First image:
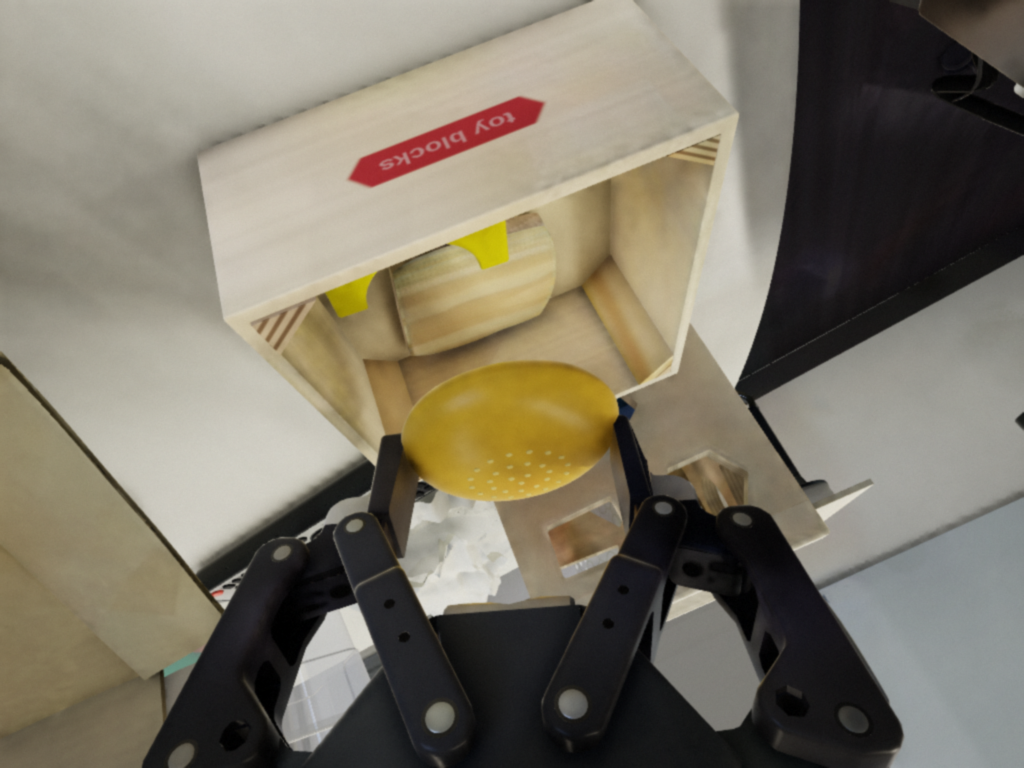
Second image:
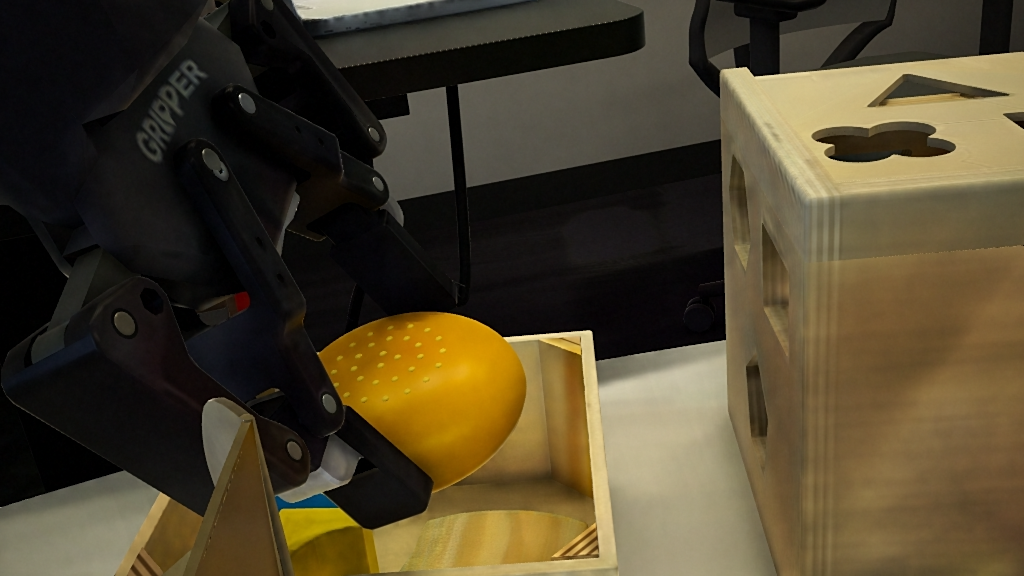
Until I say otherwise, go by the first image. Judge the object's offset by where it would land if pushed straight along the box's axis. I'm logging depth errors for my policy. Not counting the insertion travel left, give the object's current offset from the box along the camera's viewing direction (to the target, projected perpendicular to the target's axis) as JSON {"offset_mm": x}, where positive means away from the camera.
{"offset_mm": 9}
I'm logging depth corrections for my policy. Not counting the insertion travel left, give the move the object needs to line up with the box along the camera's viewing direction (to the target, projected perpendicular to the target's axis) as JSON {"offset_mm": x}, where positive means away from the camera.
{"offset_mm": -9}
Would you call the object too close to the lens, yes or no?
No
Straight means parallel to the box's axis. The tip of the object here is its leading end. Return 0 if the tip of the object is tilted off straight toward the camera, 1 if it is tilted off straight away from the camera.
1
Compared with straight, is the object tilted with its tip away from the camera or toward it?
It's tilted with its tip away from the camera.
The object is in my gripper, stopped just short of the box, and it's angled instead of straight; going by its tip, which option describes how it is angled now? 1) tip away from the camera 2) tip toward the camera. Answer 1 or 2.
1
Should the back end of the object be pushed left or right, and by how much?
Right, 11°
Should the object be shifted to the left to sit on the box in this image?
No
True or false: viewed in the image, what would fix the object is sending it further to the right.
True
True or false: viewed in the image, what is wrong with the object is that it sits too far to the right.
False
